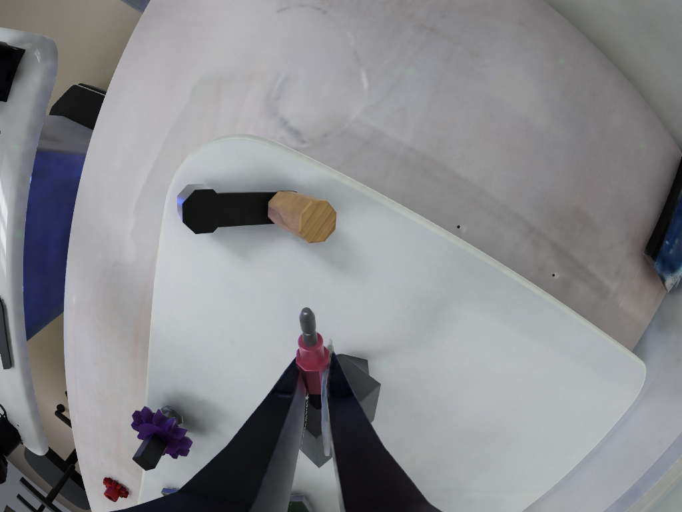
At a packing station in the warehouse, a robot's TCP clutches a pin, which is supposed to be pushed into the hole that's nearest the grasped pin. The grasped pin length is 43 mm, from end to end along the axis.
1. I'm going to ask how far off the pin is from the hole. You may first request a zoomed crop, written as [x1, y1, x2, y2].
[240, 290, 400, 450]
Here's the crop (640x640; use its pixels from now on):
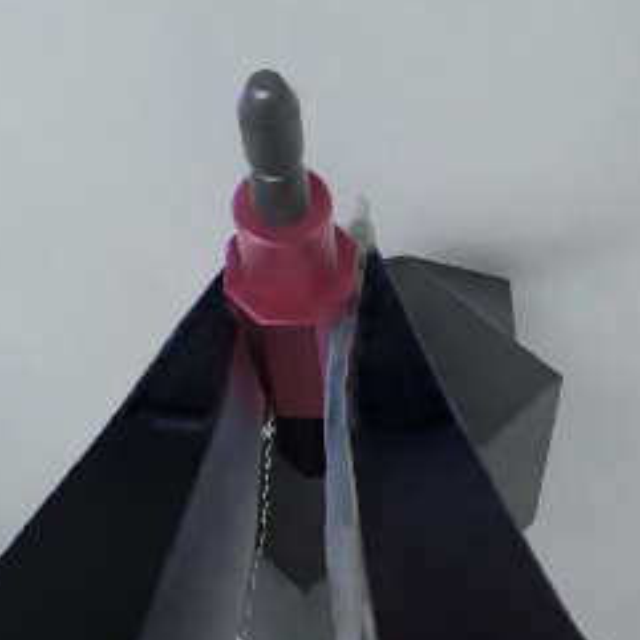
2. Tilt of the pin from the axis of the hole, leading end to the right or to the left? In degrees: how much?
1.6° right
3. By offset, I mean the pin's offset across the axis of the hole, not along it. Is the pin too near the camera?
Yes
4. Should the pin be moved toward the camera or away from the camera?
away from the camera
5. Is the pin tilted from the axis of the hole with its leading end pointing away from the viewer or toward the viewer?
Away
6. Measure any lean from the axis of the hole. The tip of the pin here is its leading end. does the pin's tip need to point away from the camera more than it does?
no
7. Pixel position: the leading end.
(305, 366)
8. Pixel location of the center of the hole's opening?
(334, 424)
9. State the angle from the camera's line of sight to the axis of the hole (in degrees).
32.2
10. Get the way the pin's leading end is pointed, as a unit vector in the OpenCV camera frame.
[0.00, 0.72, 0.70]
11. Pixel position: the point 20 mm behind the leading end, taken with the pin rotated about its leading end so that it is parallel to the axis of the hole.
(295, 218)
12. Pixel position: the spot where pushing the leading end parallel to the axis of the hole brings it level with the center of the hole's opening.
(311, 447)
